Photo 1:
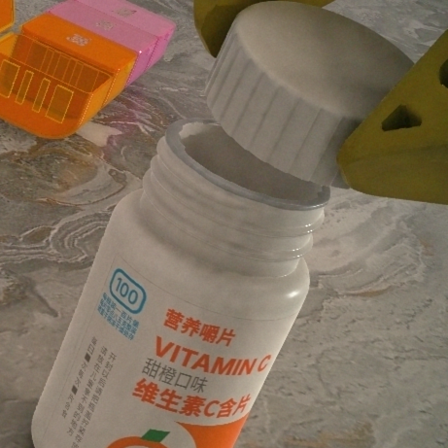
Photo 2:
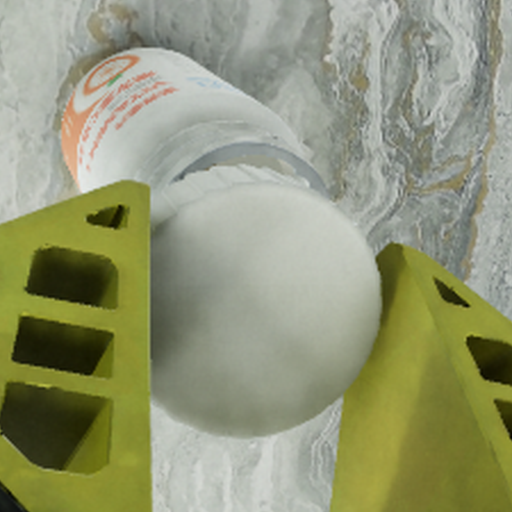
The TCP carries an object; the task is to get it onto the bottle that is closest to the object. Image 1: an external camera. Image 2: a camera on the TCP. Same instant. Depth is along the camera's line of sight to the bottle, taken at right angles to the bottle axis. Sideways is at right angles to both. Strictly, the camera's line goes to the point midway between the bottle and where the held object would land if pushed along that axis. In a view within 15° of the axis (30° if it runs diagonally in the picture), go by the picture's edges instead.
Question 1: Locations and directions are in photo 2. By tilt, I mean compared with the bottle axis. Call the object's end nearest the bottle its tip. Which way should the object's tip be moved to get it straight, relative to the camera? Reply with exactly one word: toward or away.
toward

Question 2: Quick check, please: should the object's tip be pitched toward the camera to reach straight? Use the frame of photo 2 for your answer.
Yes
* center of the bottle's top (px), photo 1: (249, 159)
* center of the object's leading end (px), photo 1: (302, 121)
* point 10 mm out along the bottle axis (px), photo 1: (269, 115)
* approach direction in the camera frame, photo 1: [-0.32, 0.84, 0.43]
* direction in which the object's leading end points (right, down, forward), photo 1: [-0.30, 0.74, 0.60]
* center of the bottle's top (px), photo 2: (243, 239)
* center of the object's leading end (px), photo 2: (233, 289)
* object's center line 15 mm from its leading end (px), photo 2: (257, 317)
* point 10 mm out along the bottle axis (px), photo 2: (263, 262)
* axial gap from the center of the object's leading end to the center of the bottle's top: 11.1 mm
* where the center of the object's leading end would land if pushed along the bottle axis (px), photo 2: (212, 262)
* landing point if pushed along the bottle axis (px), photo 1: (281, 170)
